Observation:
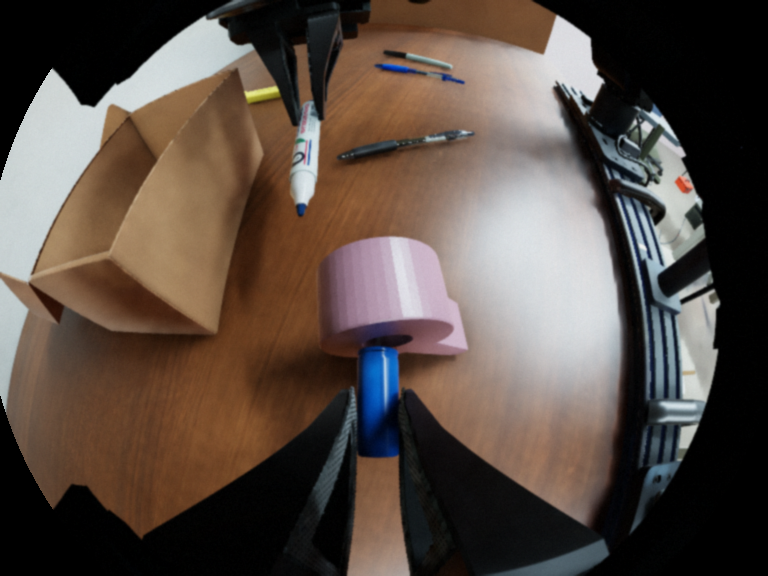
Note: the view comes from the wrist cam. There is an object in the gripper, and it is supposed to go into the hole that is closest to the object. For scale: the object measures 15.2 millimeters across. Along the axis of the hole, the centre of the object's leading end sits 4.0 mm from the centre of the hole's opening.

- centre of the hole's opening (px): (387, 342)
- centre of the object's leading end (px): (377, 352)
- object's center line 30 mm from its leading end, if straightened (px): (388, 432)
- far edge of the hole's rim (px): (388, 348)
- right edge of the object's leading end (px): (398, 352)
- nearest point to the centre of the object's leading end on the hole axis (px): (389, 352)
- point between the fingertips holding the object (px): (377, 396)

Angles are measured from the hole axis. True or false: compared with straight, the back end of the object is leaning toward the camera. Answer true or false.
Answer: true
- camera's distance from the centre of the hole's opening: 10.6 cm

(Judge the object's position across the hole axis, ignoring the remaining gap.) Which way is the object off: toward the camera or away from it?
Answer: Toward the camera, 2.7 mm.
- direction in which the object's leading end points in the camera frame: [-0.01, -0.87, 0.50]

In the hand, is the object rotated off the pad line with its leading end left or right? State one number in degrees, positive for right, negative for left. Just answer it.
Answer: +1

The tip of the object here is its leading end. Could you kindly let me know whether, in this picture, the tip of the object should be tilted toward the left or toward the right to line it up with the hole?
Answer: The tip should be tilted toward the left.

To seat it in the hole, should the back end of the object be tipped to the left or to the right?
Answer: right
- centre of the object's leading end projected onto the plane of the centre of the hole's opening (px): (376, 342)
